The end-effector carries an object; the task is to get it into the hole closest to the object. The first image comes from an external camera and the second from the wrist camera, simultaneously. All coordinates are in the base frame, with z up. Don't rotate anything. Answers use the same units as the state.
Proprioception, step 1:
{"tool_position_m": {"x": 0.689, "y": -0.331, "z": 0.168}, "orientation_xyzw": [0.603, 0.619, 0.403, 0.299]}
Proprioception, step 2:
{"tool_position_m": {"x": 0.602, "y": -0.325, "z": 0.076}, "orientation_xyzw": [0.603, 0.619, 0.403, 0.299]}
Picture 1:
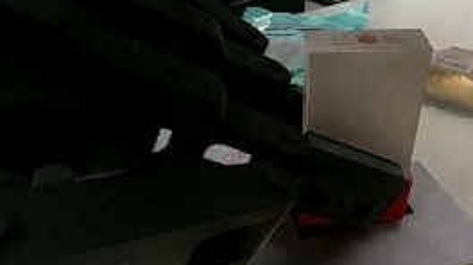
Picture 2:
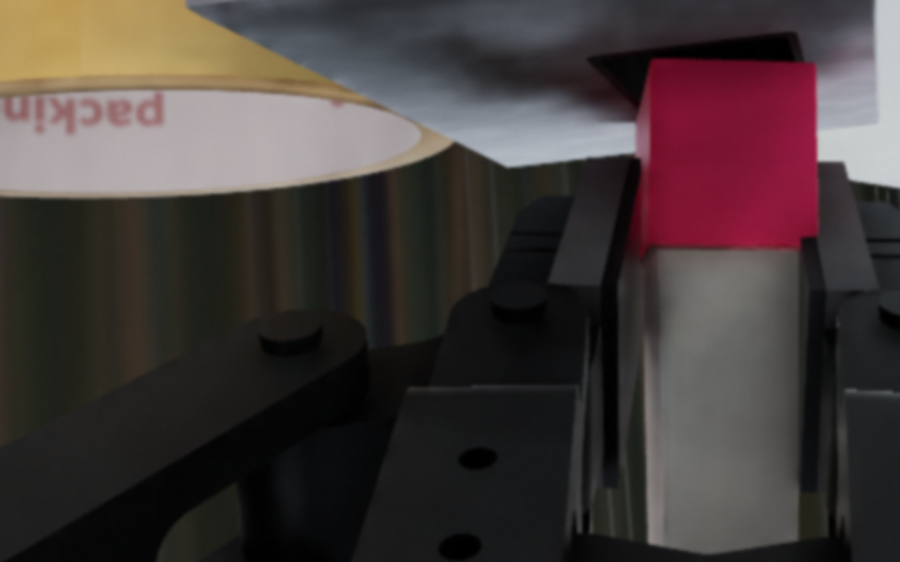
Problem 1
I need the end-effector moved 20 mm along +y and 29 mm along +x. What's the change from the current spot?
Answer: {"x": 0.029, "y": 0.020, "z": 0.000}

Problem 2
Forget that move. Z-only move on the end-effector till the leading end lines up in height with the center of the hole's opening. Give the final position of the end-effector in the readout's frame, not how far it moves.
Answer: {"x": 0.602, "y": -0.325, "z": 0.075}

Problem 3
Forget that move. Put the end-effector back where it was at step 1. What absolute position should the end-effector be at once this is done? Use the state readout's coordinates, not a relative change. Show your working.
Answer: Now at {"x": 0.602, "y": -0.325, "z": 0.076}
Move by {"x": 0.087, "y": -0.006, "z": 0.092}
x: 0.602 + 0.087 = 0.689
y: -0.325 - 0.006 = -0.331
z: 0.076 + 0.092 = 0.168
Answer: {"x": 0.689, "y": -0.331, "z": 0.168}
